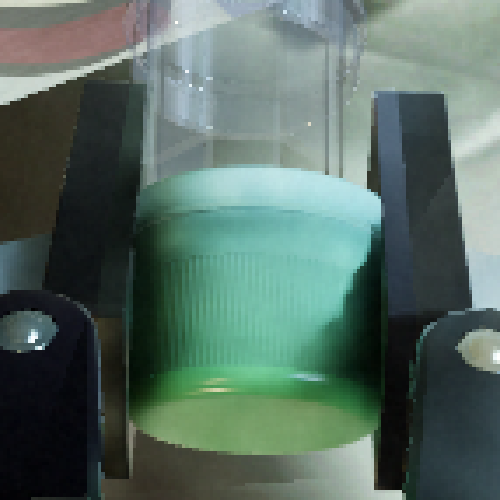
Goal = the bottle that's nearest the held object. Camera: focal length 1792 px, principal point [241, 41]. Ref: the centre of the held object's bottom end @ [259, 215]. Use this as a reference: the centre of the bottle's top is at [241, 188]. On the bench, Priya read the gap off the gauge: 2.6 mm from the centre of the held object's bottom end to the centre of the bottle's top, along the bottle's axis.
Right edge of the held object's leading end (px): [392, 219]
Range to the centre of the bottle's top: 17.5 cm
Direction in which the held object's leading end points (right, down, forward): [0.03, -0.89, 0.45]
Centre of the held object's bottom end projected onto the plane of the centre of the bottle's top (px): [259, 192]
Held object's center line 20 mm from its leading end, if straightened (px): [254, 406]
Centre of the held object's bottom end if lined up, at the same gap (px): [241, 210]
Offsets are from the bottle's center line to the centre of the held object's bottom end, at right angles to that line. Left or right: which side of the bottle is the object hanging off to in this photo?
right
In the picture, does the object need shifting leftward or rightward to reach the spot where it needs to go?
It needs shifting leftward.
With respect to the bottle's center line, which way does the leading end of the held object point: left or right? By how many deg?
0 degrees
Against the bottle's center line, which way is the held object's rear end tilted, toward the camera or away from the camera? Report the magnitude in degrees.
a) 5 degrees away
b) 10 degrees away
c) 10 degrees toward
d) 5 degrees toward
b
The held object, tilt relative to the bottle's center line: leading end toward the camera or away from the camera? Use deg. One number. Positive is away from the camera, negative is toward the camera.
-10
